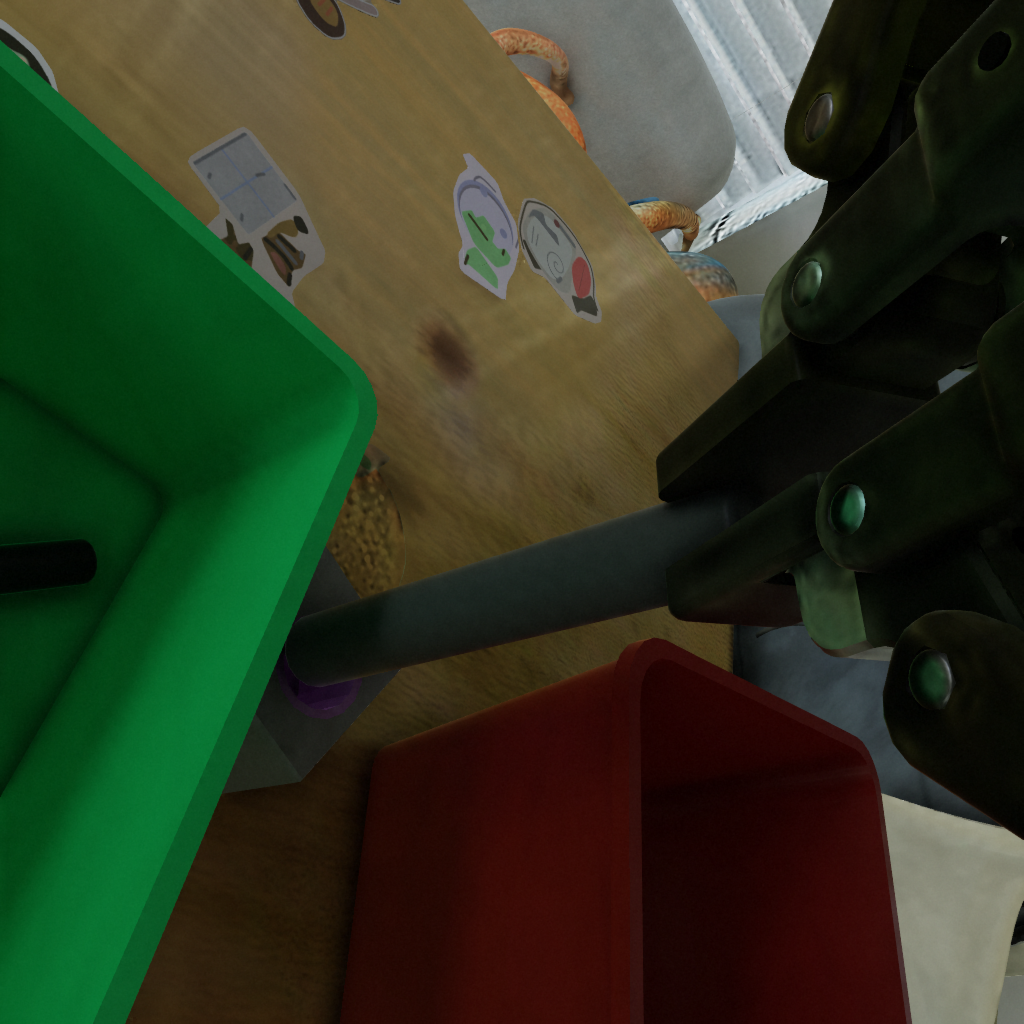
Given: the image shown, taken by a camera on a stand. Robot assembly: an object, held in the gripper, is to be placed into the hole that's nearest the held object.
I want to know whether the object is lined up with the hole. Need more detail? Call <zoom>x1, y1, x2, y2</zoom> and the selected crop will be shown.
<zoom>220, 460, 520, 760</zoom>
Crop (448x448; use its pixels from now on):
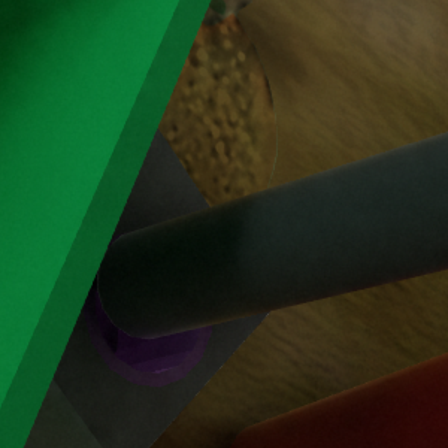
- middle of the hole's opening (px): [150, 306]
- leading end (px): [136, 286]
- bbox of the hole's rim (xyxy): [95, 241, 202, 373]
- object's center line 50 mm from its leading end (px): [388, 217]
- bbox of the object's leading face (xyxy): [91, 233, 178, 340]
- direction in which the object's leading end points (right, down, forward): [-0.76, 0.27, 0.59]
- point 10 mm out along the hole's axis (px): [192, 294]
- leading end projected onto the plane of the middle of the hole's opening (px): [125, 289]

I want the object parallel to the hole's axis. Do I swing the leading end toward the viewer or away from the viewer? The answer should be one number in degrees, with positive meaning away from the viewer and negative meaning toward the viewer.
1

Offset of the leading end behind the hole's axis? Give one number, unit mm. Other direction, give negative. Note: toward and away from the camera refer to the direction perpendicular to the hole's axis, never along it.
-3.6

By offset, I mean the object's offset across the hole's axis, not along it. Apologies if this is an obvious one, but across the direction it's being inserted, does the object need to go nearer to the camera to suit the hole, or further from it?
further

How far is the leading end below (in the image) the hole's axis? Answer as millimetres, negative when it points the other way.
-3.5

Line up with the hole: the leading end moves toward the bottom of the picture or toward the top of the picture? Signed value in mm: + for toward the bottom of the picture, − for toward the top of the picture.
3.5

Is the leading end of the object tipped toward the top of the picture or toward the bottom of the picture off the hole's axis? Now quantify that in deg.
up, 1°

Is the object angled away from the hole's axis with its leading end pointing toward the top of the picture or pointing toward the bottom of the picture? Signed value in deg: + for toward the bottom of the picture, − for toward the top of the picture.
-1
